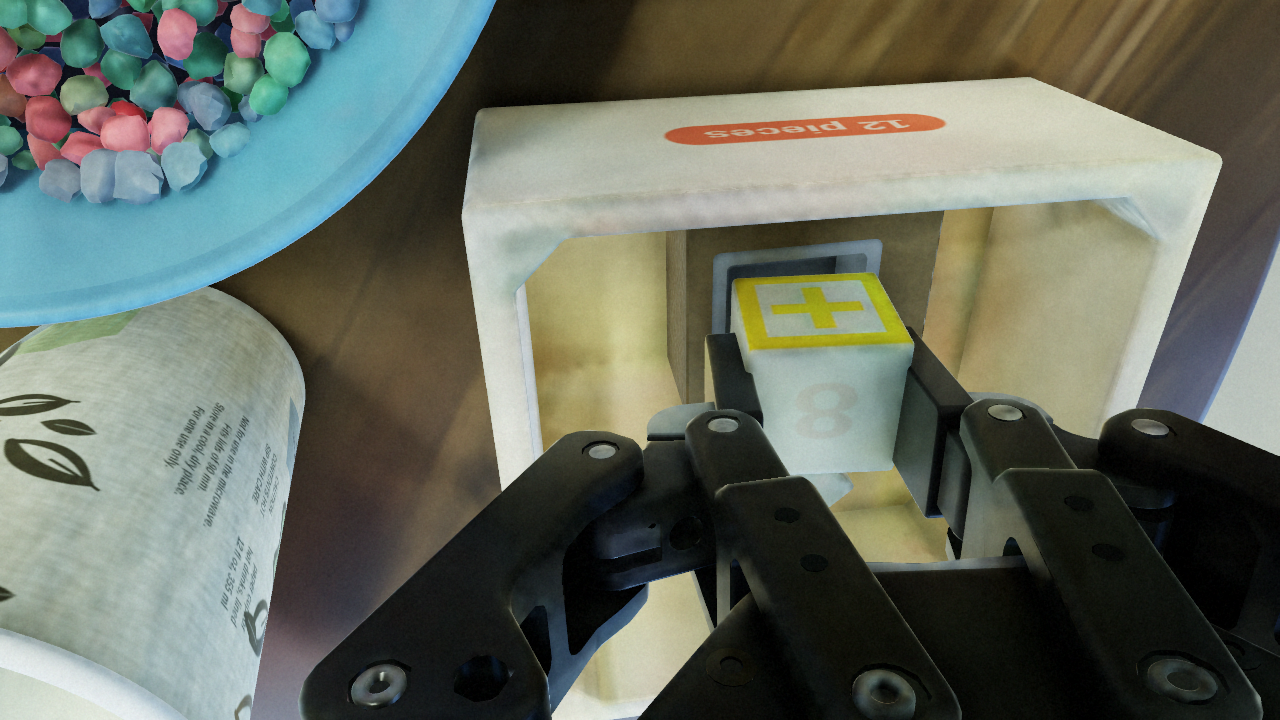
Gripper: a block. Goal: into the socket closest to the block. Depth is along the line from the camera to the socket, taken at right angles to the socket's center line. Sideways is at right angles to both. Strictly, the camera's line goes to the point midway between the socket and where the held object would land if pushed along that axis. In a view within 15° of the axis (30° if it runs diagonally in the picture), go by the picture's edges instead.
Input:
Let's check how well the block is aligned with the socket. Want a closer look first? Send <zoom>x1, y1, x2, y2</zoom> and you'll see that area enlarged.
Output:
<zoom>640, 230, 940, 530</zoom>
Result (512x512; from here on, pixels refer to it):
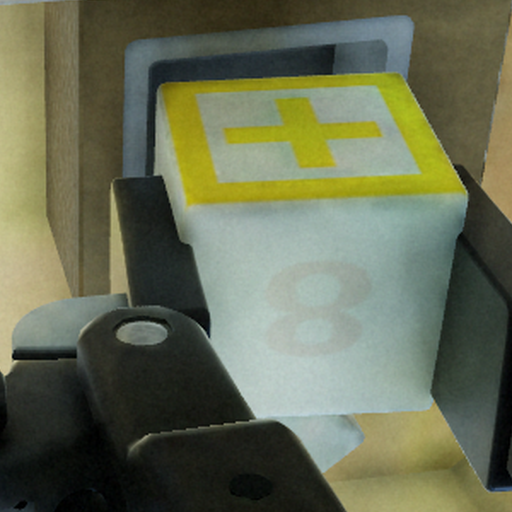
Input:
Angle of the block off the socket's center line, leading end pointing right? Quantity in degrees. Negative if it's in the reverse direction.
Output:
7
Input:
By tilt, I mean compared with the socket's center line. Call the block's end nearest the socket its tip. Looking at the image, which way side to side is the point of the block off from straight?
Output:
Right
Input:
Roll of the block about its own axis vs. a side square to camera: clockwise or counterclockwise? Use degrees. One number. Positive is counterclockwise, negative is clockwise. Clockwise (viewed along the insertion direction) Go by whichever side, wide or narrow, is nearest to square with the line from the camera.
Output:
-19
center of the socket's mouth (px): (261, 158)
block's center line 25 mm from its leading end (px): (310, 297)
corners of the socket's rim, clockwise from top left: (148, 59), (389, 39), (362, 248), (142, 269)
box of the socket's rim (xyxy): [142, 39, 389, 269]
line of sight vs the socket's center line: 34 degrees
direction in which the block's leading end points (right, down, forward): [-0.01, -0.54, 0.84]
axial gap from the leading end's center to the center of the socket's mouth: 5.3 mm
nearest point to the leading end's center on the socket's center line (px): (273, 179)
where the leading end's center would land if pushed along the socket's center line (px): (258, 159)
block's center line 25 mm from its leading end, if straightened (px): (337, 291)
